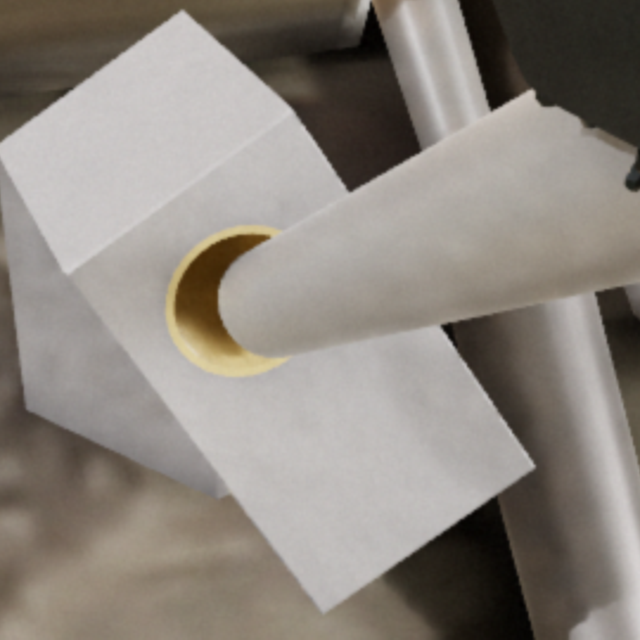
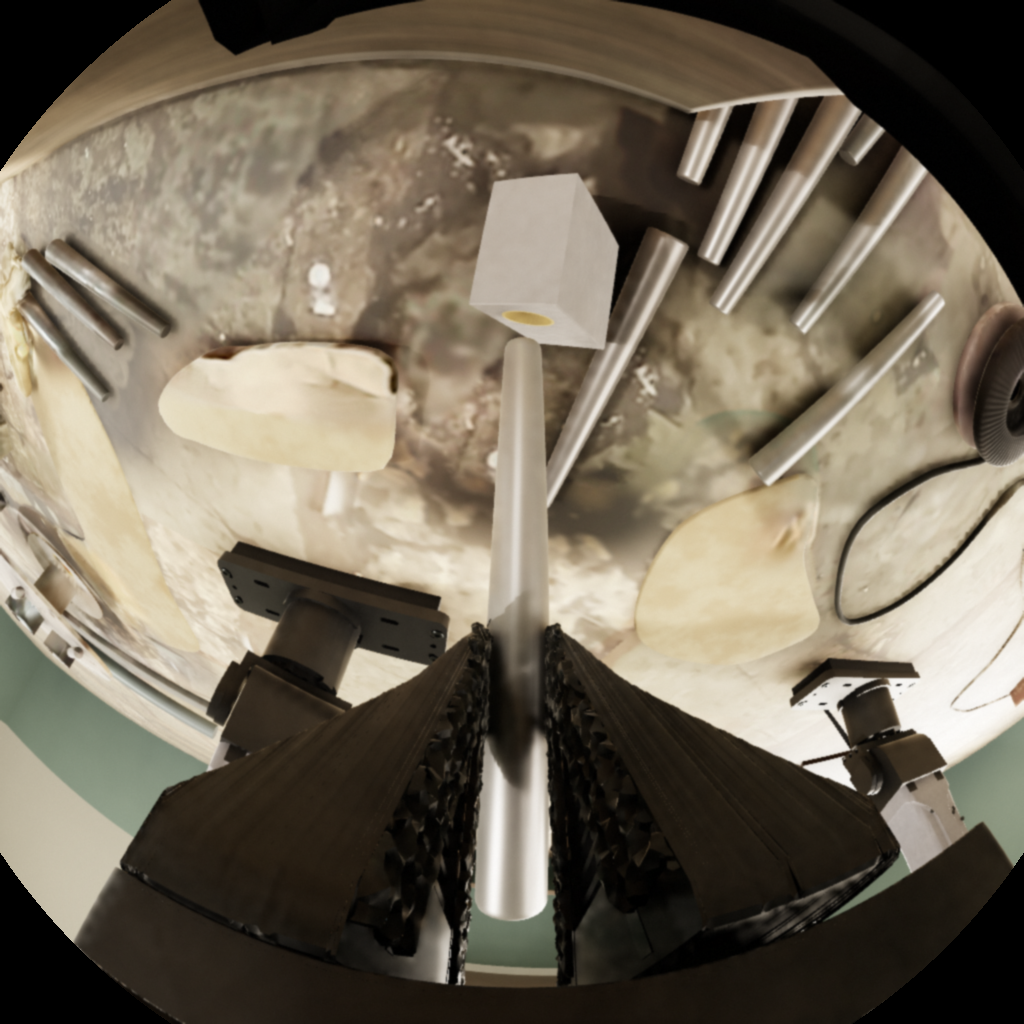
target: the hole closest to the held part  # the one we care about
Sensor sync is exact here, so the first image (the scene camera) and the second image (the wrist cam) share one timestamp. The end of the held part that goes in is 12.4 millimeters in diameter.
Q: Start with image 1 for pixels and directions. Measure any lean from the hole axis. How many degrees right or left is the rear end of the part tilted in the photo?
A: 3° right.

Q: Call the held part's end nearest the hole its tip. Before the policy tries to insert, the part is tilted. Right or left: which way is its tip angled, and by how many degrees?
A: Left, 3 degrees

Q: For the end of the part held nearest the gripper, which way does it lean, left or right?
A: right

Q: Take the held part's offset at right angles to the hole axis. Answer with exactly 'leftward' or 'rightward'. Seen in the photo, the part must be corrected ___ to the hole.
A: rightward

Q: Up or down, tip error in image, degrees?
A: Down 28°

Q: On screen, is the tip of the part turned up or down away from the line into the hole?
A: down

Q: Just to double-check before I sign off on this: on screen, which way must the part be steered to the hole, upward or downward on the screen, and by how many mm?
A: Downward, 3.5 mm

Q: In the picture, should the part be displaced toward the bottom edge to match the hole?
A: Yes

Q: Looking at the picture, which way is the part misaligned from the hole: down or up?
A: Up
